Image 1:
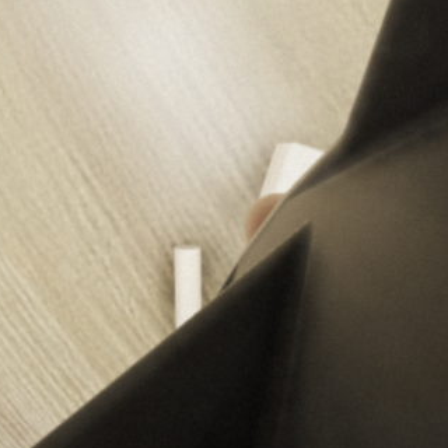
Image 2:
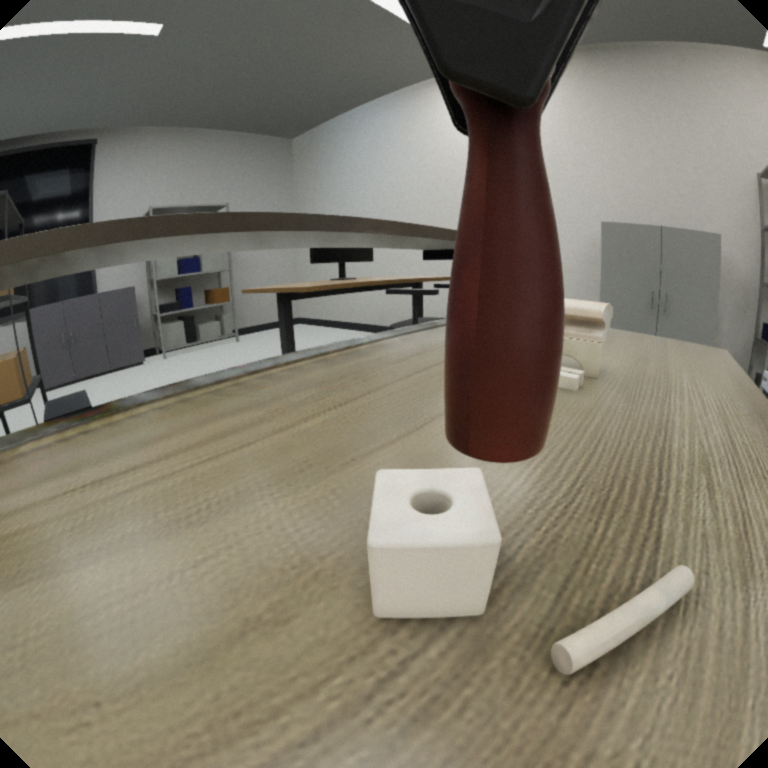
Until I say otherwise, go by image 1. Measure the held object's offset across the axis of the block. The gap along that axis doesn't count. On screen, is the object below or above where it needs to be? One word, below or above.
below
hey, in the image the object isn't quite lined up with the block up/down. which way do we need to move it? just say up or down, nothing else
up
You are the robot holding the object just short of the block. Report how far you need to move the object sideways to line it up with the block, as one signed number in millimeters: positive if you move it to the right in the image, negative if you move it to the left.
+18 mm
